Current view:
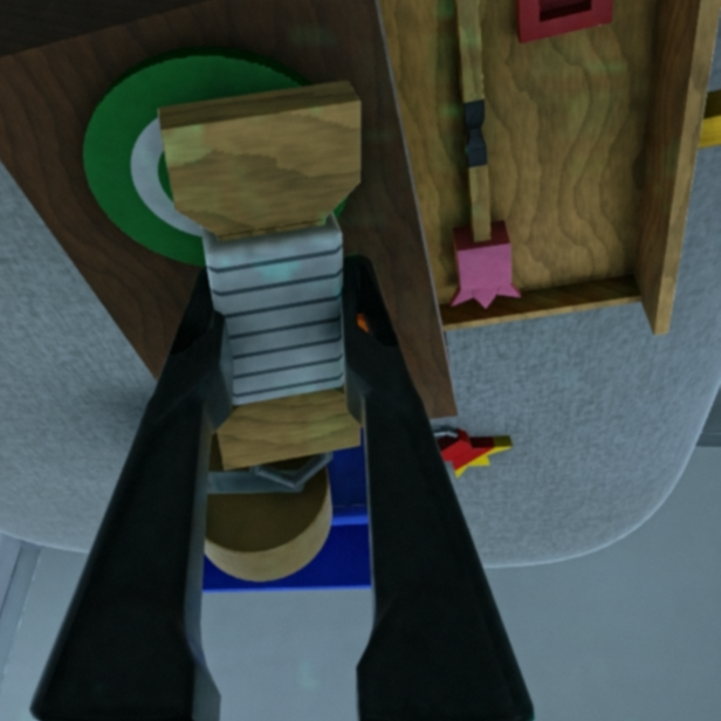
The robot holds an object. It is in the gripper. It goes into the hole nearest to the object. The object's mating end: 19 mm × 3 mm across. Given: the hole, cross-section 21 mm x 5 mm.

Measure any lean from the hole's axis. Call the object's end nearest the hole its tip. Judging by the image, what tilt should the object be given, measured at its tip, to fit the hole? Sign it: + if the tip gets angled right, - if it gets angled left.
4°
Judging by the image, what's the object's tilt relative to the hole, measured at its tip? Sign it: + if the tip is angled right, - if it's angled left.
-4°
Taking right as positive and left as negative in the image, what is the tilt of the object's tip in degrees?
-4°
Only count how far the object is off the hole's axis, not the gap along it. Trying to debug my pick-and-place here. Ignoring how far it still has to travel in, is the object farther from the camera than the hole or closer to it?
Closer
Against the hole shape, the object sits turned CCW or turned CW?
CCW
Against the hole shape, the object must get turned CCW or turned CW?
CW
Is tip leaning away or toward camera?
toward
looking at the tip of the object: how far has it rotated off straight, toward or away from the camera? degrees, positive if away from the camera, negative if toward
-9°
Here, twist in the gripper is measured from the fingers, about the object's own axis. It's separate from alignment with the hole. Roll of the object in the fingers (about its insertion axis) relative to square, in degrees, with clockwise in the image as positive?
-11°
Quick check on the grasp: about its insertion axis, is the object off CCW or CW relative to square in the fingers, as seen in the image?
CCW
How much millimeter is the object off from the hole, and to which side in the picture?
9 mm to the right
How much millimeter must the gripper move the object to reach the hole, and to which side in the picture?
9 mm to the left
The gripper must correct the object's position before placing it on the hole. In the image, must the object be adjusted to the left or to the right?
To the left
